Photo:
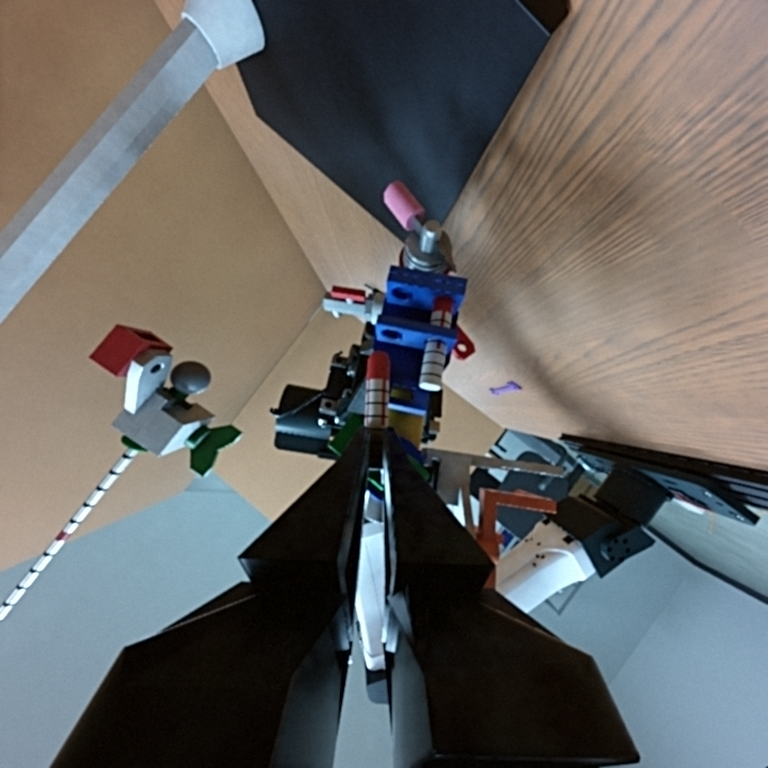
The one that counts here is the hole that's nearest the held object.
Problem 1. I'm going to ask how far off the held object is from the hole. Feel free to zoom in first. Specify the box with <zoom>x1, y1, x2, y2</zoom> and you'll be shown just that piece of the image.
<zoom>290, 290, 460, 460</zoom>
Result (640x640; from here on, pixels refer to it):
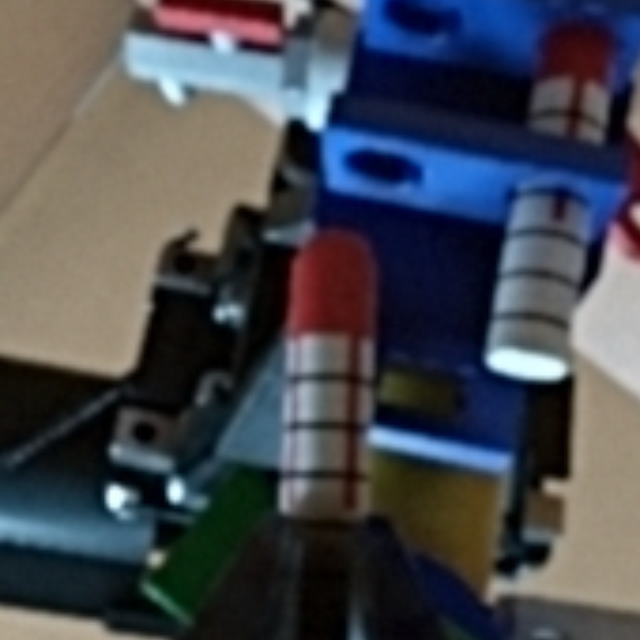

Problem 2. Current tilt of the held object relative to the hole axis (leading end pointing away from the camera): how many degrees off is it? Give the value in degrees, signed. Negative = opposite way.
0

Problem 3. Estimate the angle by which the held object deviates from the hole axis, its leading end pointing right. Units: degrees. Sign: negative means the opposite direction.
-10

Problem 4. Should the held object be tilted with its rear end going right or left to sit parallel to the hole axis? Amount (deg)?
Left, 10 degrees

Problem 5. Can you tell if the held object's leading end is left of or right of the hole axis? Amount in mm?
Left, 3.8 mm

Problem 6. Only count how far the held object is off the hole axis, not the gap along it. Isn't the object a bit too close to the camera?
Yes

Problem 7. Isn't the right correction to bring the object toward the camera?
No
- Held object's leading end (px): [335, 239]
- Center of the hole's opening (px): [385, 169]
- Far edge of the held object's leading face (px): [333, 250]
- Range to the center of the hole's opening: 11.9 cm
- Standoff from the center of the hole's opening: 12.1 mm
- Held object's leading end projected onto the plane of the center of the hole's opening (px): [357, 141]
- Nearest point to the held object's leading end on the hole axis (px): [364, 263]
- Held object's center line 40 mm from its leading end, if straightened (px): [252, 602]
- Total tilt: 10 degrees
